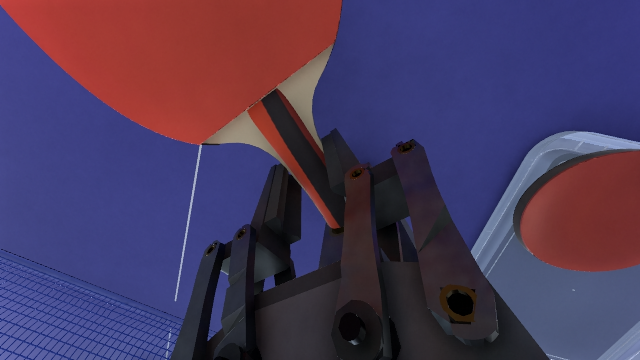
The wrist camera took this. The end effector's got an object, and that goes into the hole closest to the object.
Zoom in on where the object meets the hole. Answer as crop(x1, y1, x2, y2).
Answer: crop(200, 50, 430, 280)
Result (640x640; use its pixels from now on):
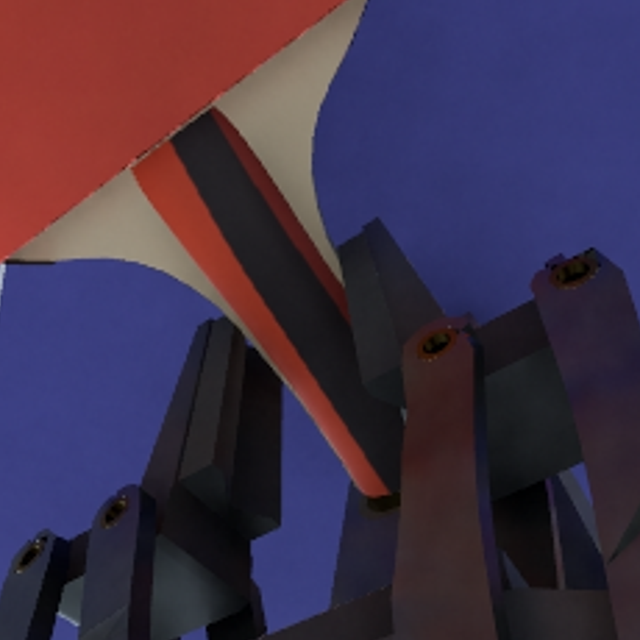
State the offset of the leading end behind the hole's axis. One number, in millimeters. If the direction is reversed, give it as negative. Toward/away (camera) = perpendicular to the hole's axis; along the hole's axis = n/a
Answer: 0.4
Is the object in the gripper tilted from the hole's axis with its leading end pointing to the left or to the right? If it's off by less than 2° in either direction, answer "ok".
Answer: ok
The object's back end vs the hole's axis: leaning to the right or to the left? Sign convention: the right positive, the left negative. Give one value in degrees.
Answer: 1.1
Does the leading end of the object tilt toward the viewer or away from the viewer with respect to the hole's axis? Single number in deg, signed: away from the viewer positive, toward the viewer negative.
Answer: 13.4
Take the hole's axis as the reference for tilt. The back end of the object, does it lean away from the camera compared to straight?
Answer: No
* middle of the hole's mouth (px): (418, 470)
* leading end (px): (409, 457)
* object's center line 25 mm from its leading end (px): (364, 396)
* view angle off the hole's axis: 64.9°
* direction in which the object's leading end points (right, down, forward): [0.54, 0.73, 0.41]
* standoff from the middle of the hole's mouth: 4.8 mm
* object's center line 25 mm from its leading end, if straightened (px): (358, 391)
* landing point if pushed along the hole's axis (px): (418, 470)
